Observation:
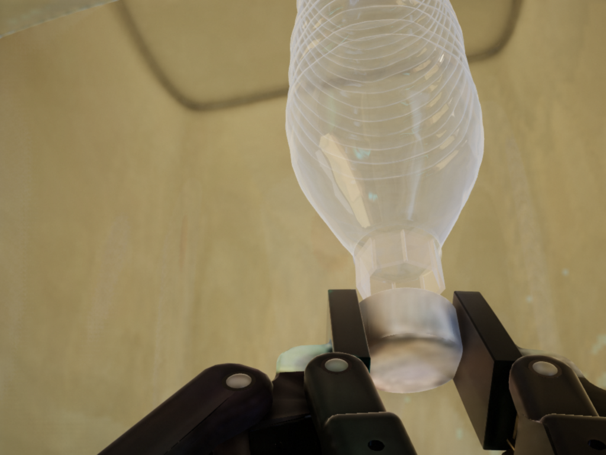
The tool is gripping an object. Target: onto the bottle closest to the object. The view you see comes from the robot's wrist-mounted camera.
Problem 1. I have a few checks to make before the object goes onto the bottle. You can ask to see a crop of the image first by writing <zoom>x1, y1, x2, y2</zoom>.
<zoom>340, 250, 490, 400</zoom>
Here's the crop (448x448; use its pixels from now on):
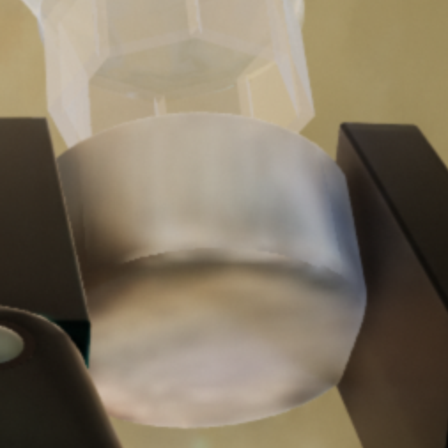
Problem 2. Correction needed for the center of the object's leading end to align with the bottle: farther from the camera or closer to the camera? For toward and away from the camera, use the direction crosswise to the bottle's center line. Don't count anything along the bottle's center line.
closer
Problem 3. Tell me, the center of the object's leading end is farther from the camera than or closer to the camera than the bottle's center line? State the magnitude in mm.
4 mm farther
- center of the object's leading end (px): (185, 206)
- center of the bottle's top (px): (180, 113)
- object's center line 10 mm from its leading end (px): (196, 305)
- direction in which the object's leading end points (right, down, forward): [0.01, -0.73, 0.69]
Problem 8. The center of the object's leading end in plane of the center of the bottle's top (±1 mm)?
no
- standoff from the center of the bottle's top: 7 mm
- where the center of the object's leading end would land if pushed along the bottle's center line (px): (178, 143)
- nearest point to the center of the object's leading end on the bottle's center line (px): (186, 175)
